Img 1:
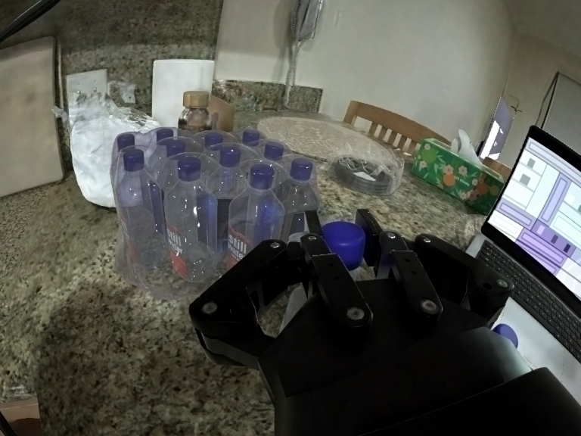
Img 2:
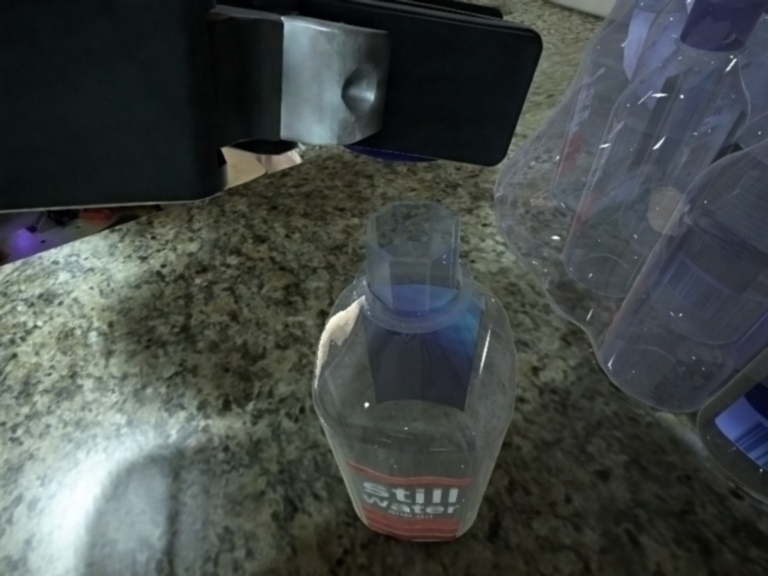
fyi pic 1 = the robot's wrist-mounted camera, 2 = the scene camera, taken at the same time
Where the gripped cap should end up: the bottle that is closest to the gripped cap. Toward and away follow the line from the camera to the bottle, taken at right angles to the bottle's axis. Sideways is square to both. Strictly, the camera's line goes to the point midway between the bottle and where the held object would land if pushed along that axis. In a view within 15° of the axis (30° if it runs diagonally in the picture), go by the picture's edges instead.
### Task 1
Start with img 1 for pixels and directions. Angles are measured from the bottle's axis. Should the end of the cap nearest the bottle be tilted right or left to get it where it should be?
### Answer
left
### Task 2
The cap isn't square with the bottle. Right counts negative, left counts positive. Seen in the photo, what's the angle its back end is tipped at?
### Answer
15°
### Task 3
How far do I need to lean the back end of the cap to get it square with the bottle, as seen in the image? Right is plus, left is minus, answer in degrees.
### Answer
15°
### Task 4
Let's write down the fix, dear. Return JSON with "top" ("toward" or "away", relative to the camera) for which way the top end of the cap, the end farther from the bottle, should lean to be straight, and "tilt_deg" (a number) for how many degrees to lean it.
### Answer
{"top": "toward", "tilt_deg": 2}
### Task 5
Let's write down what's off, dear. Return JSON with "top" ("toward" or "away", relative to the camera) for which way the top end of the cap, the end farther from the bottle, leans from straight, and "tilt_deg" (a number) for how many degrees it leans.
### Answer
{"top": "away", "tilt_deg": 2}
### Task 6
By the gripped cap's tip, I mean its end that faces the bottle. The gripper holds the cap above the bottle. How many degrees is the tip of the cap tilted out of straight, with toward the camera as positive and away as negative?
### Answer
+2°
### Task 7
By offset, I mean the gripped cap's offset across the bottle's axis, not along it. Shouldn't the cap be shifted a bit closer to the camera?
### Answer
No
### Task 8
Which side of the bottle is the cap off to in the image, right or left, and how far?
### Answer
Left, 8 mm
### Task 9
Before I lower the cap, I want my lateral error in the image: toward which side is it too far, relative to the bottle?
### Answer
The left.
